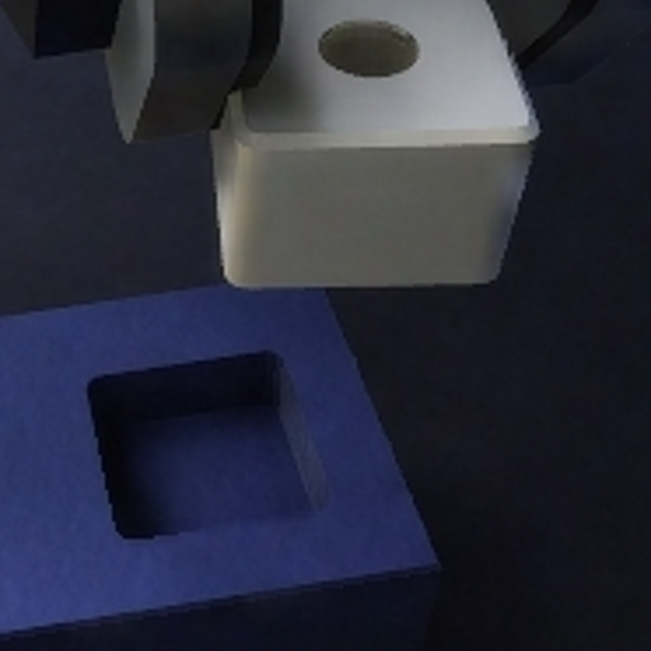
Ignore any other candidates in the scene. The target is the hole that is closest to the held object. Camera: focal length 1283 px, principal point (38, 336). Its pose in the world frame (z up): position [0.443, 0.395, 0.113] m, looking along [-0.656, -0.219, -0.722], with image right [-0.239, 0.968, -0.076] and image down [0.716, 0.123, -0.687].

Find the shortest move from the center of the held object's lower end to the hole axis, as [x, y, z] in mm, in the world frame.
[-0.6, -8.8, 0.0]
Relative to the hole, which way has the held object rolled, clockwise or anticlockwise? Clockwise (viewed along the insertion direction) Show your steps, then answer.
Across its lower end, its midline runs from (216, 205) to (474, 199)
Matched to the hole, that would run from (219, 219) to (468, 185)
So it's rolled about 9° clockwise
=> clockwise
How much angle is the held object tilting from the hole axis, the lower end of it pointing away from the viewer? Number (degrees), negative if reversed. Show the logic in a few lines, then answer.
If it were straight, the held object would be seen about 50° from end-on
It's seen about 49° from end-on
Its top leans 50 - 49 = 1° toward the viewer, so its lower end points away from the viewer
=> +1
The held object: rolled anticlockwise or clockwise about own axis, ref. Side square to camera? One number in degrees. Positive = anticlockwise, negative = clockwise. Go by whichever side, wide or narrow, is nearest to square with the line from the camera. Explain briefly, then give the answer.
Across its lower end, its midline runs from (216, 205) to (474, 199)
Square to the camera, that would run from (218, 186) to (476, 218)
So it's rolled about 13° anticlockwise
=> +13
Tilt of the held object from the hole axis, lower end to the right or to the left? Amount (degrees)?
1° left
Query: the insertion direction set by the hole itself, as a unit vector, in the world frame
[0.00, 0.00, -1.00]
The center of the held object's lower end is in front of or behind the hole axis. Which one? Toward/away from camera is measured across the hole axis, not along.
in front
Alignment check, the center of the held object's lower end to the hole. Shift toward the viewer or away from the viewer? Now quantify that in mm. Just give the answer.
1.2 mm away
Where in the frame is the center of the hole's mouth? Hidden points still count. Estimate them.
(203, 439)
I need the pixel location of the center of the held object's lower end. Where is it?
(344, 202)
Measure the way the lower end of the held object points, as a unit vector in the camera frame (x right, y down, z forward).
[0.06, 0.67, 0.74]
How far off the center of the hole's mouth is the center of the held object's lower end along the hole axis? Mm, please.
27.4 mm
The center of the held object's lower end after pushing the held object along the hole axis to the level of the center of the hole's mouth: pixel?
(311, 460)
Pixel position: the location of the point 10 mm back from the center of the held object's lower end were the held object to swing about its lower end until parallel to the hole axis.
(360, 74)
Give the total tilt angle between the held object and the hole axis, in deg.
1
